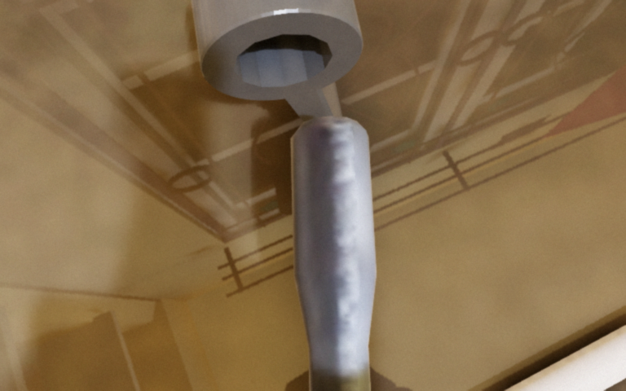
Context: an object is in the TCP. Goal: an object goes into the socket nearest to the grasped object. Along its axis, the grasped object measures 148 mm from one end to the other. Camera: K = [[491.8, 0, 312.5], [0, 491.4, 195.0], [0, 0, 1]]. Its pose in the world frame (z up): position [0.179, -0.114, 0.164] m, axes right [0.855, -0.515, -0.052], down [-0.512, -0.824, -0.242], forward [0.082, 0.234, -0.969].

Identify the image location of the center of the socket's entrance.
(283,63)
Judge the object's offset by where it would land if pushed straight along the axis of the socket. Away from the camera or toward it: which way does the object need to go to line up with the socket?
toward
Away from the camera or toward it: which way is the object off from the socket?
away
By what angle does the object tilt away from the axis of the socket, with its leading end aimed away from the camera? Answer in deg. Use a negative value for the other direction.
-2
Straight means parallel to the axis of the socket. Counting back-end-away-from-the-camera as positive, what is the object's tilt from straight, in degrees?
2 degrees
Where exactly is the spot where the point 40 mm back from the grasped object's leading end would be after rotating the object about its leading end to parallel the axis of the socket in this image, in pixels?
(366,311)
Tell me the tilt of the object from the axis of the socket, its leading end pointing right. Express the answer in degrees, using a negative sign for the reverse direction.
8
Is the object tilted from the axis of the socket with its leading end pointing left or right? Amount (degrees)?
Right, 8°
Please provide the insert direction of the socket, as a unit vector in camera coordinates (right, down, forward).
[-0.18, -0.95, 0.25]
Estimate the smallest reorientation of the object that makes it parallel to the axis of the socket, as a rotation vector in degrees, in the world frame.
[-2, 1, 8]
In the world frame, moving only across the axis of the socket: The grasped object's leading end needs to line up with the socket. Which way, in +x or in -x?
-x
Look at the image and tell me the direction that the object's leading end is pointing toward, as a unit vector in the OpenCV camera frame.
[-0.04, -0.98, 0.21]
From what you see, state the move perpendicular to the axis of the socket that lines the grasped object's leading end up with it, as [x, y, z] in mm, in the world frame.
[-6.7, 2.5, 5.6]
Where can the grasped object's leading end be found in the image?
(328,126)
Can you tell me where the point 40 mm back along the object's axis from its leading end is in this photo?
(338,314)
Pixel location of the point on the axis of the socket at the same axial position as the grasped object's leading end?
(294,122)
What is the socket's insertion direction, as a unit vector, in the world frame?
[0.36, 0.93, 0.00]
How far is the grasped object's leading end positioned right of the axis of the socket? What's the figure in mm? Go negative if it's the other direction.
7
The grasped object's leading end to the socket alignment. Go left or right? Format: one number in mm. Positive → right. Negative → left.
-7
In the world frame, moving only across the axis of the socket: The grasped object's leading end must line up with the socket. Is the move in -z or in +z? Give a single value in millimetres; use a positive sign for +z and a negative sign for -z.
6
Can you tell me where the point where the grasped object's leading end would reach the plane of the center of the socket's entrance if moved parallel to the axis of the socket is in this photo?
(317,69)
